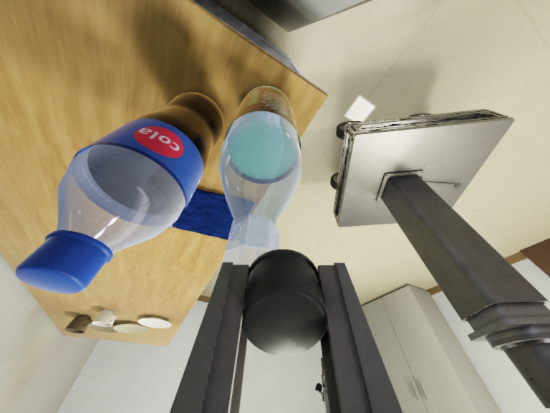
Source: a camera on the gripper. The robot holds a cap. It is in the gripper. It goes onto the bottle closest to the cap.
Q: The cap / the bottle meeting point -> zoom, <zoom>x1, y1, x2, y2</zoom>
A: <zoom>200, 193, 420, 413</zoom>
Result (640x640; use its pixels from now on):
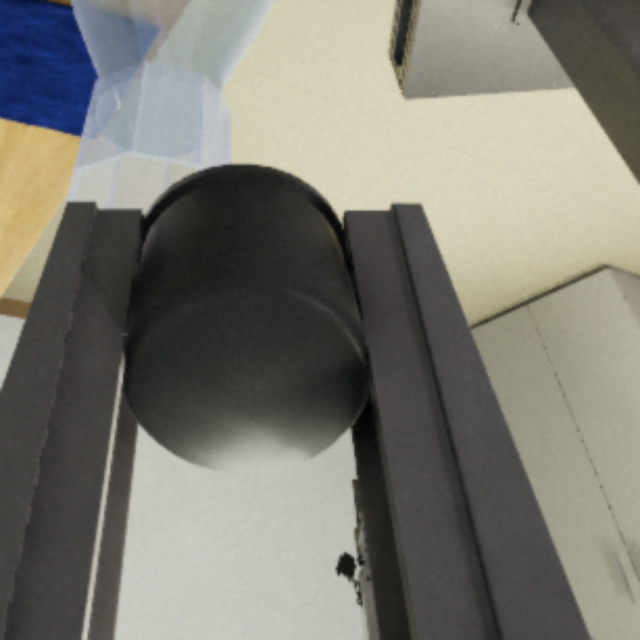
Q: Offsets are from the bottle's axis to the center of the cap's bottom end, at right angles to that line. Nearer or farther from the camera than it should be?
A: farther
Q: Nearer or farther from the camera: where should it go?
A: nearer
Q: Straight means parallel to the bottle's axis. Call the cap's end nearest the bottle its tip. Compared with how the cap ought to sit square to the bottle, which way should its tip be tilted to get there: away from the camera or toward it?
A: Toward it
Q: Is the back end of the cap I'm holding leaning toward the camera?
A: Yes.
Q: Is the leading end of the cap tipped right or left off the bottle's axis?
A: Right
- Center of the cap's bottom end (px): [240, 257]
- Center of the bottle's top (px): [147, 201]
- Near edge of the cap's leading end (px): [249, 163]
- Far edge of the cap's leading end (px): [233, 341]
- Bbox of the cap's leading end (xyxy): [135, 163, 347, 341]
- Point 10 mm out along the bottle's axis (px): [141, 252]
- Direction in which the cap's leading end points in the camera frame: [0.01, -0.30, 0.95]
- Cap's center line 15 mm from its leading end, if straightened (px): [243, 349]
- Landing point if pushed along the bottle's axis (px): [239, 209]
